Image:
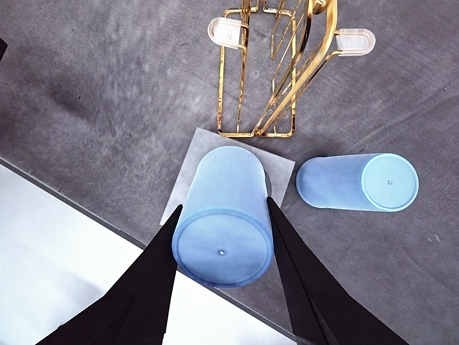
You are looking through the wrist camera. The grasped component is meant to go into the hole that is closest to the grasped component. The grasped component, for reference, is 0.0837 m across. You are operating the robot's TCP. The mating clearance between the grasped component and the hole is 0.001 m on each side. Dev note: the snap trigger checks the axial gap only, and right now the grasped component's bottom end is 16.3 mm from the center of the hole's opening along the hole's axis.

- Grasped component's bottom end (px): (230, 180)
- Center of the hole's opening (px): (239, 189)
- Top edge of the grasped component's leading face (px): (229, 145)
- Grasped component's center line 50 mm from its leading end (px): (227, 200)
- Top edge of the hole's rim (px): (239, 157)
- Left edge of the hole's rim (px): (207, 189)
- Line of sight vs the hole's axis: 5°
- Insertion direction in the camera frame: [-0.01, 0.07, 1.00]
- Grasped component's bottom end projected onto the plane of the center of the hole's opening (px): (229, 180)
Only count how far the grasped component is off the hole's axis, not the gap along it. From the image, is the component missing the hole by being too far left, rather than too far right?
Yes
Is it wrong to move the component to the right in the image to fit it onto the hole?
No
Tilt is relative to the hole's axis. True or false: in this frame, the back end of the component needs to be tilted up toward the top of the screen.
True
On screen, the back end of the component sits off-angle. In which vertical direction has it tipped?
Down
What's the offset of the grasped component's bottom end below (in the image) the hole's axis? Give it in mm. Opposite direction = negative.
-12
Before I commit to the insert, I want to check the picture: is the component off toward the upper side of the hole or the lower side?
It's off toward the upper side in the picture.
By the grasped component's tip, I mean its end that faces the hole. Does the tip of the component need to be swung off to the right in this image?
No.
